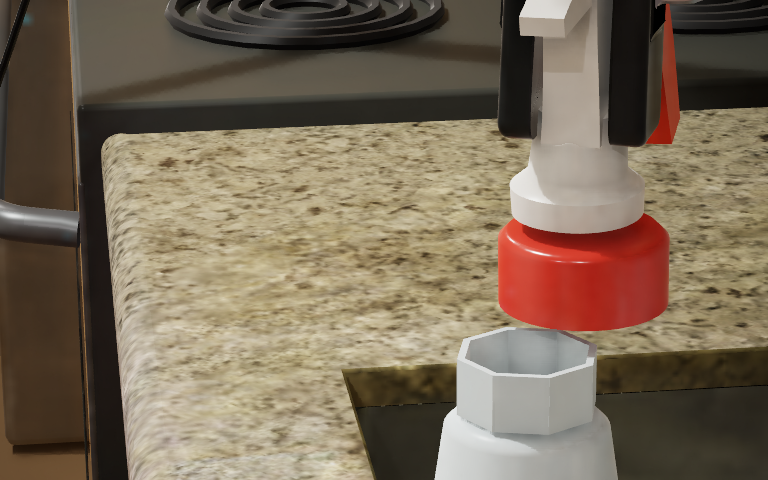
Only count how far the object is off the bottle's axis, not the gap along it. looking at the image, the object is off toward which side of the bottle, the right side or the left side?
the right side
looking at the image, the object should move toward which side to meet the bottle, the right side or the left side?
the left side
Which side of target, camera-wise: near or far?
Far.
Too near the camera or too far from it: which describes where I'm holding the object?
Too far from it.
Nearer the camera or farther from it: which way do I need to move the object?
Nearer the camera.
